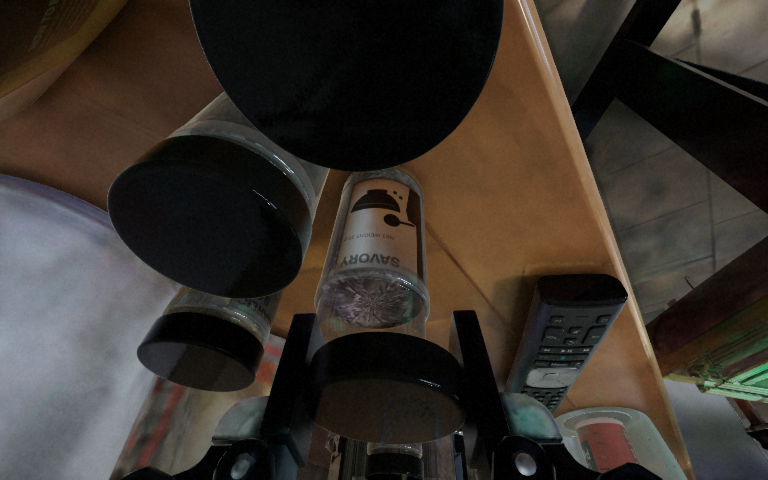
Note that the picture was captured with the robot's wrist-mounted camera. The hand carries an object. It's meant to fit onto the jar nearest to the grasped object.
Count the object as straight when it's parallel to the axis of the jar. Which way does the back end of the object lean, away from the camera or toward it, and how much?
Toward the camera, 2.7 degrees.
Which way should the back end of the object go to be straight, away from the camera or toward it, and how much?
Away from the camera, 2.7 degrees.
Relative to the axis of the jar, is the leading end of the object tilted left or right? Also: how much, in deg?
0.7° right
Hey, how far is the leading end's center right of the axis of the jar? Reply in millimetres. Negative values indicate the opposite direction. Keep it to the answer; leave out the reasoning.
6.4
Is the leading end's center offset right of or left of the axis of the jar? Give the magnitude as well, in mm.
6.4 mm right
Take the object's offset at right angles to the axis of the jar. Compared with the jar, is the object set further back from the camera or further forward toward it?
Further forward
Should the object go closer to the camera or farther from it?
Farther
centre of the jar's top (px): (371, 312)
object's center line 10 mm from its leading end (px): (383, 408)
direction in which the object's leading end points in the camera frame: [0.07, -0.65, 0.76]
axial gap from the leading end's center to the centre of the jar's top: 26.0 mm
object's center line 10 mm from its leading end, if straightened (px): (384, 409)
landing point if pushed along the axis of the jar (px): (389, 302)
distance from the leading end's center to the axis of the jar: 9.7 mm
